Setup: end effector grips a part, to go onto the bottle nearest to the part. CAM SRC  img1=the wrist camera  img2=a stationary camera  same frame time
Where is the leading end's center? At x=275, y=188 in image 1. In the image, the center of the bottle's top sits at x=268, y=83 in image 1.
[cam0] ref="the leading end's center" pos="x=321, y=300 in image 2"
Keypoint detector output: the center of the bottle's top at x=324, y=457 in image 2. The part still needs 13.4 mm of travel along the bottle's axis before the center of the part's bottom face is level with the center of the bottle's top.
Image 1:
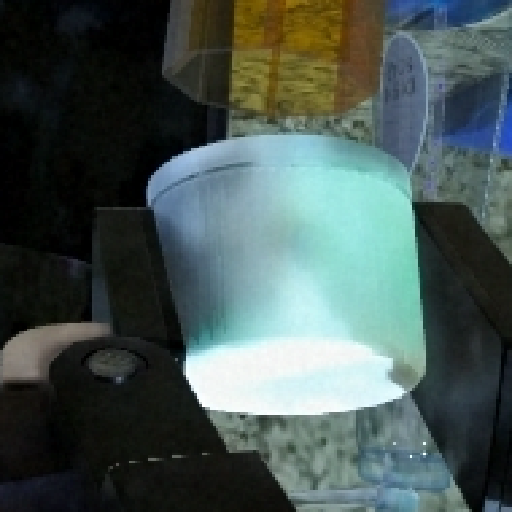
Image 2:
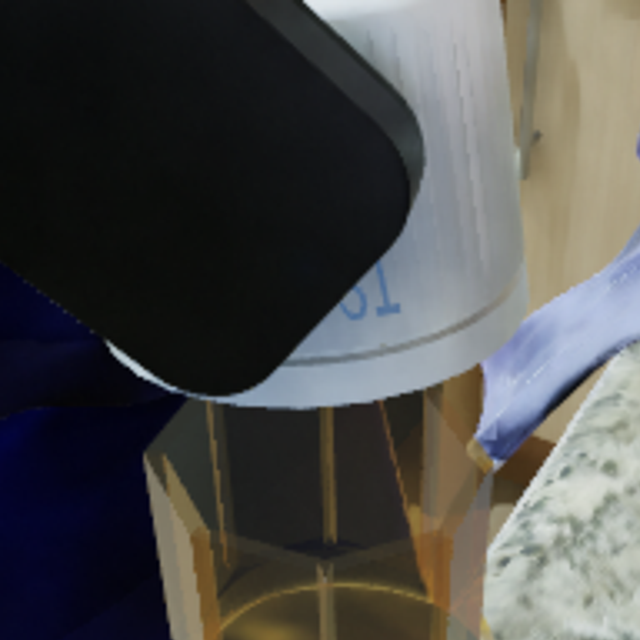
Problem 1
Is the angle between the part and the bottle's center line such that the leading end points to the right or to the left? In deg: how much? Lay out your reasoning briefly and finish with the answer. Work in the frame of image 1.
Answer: Leading end at x=275, y=188
20 mm back along its center line: x=281, y=345
If it were straight, that would be at x=259, y=349
The difference has a component of 21.4 px to the right
At about 8.67 px/mm, that's 21.4 / 8.67 = 2.5 mm
Its rear end leans asin(2.5 / 20) = 7° that way, so its leading end points to the left
Answer: 7 degrees left
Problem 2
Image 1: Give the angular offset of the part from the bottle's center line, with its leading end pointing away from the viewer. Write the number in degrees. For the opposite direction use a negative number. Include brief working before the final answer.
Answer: If it were straight, the part would be seen about 74° from end-on
It's seen about 66° from end-on
Its rear end leans 74 - 66 = 8° toward the viewer, so its leading end points away from the viewer
Answer: 8
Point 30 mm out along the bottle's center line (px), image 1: x=242, y=319
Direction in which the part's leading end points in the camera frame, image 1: [0.04, -0.91, 0.42]
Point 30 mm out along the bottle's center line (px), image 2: x=312, y=104
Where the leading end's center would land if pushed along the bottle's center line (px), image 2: x=326, y=439
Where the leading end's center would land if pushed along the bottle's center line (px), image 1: x=286, y=85
